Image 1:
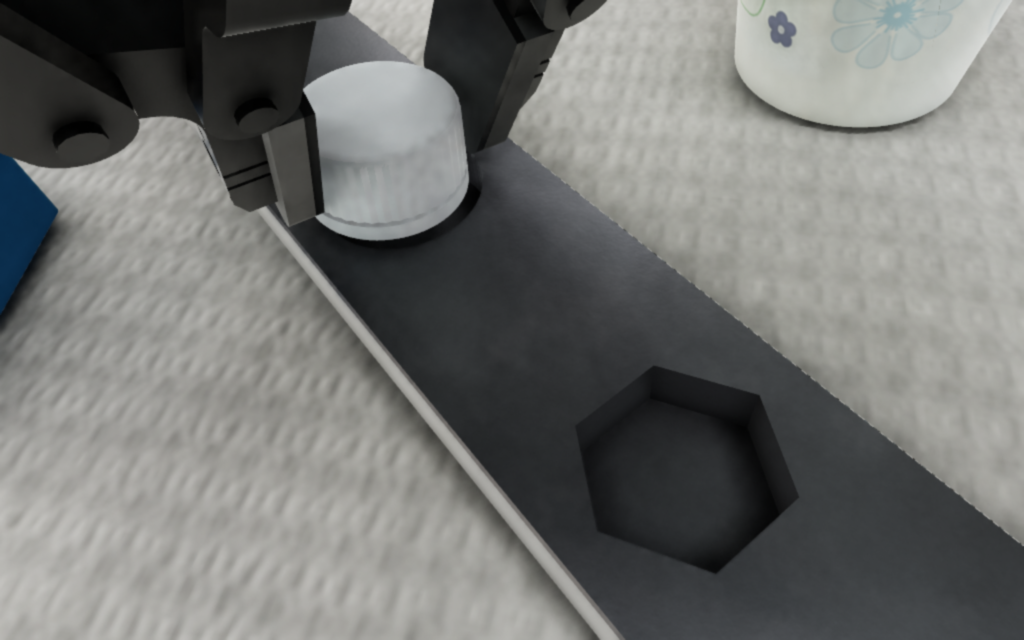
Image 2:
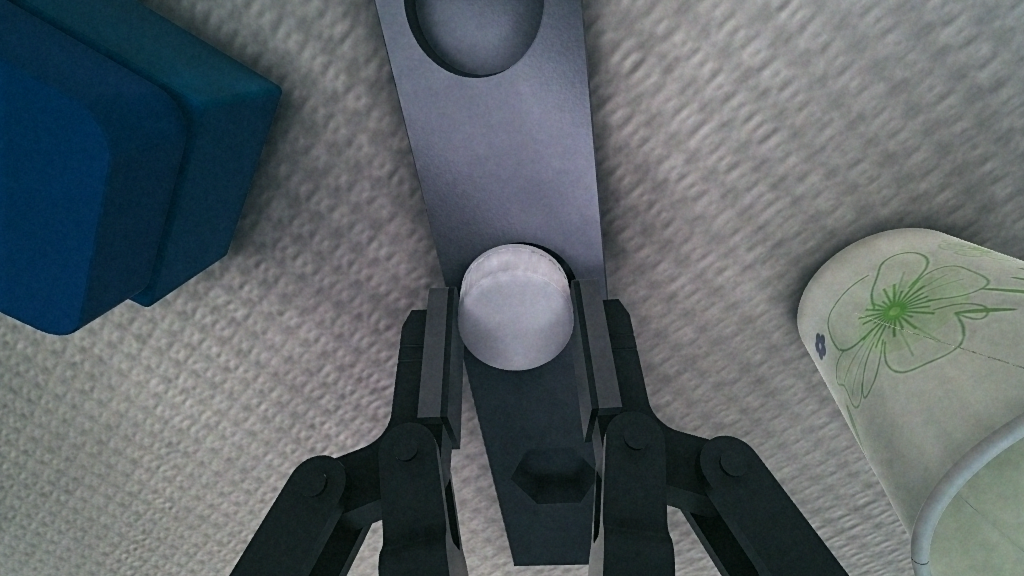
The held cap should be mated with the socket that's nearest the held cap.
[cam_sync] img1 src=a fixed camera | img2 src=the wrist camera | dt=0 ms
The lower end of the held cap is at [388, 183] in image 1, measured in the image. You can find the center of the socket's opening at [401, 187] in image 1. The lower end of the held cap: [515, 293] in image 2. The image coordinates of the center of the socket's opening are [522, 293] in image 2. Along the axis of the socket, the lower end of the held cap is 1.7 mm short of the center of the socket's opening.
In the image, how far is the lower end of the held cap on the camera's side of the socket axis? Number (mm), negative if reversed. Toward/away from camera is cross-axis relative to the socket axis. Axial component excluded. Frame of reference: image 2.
0

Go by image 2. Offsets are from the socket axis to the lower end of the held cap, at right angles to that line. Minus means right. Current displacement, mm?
2 mm

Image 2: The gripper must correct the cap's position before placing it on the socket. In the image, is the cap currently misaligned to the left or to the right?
To the left

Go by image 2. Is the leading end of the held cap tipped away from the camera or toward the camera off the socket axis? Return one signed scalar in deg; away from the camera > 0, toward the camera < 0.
1

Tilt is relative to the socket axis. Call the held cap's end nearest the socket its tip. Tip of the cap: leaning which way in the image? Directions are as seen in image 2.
Left
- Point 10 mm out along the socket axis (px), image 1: [389, 148]
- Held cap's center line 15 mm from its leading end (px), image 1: [375, 120]
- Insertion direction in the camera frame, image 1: [0.10, 0.58, 0.81]
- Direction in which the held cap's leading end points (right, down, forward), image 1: [0.02, 0.62, 0.79]
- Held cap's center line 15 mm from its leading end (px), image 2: [515, 319]
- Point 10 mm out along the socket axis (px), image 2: [520, 309]
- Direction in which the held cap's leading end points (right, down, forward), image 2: [-0.01, -0.45, 0.89]
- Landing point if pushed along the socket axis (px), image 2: [515, 291]
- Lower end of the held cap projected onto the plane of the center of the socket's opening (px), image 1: [390, 189]

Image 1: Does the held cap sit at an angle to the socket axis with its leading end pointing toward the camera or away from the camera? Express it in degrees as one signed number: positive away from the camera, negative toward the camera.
-1
